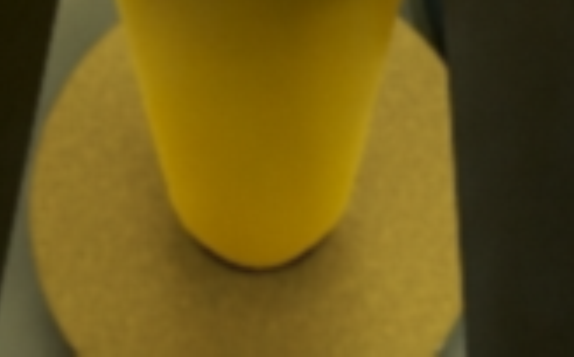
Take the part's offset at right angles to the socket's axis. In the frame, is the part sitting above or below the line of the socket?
Below
